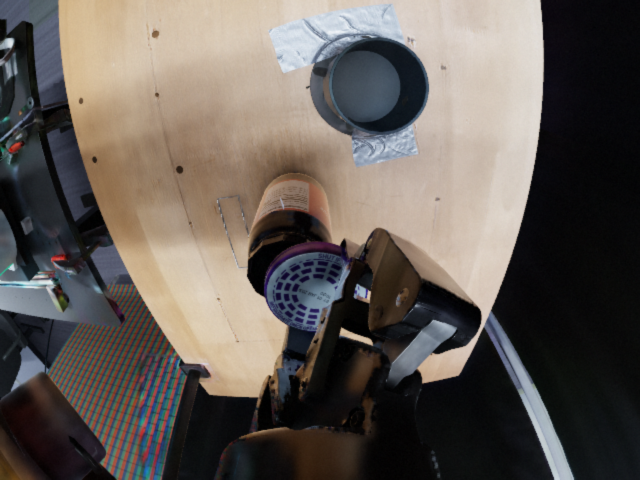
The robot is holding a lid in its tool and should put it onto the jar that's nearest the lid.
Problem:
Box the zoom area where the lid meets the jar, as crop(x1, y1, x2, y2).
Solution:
crop(180, 110, 440, 370)
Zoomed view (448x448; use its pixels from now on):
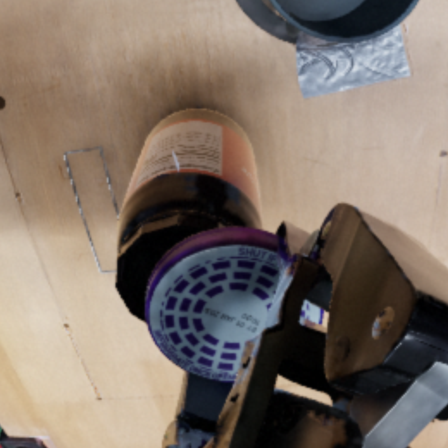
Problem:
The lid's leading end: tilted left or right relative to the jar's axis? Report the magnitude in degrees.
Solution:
0 deg
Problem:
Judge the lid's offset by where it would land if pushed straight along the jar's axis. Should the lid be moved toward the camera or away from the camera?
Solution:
away from the camera
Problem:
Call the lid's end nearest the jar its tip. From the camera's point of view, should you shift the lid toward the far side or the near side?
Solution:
The far side
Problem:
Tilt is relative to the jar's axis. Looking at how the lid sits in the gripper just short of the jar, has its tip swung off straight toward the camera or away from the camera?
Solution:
Its tip has swung 6° away from the camera.
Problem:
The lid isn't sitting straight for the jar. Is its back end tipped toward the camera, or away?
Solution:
Toward
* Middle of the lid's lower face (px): (234, 304)
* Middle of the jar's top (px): (185, 286)
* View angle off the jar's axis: 40 deg
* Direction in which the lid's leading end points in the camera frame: [-0.04, -0.44, 0.90]
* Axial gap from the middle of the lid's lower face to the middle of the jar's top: 18.7 mm
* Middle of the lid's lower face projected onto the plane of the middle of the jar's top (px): (233, 274)
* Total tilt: 6 deg
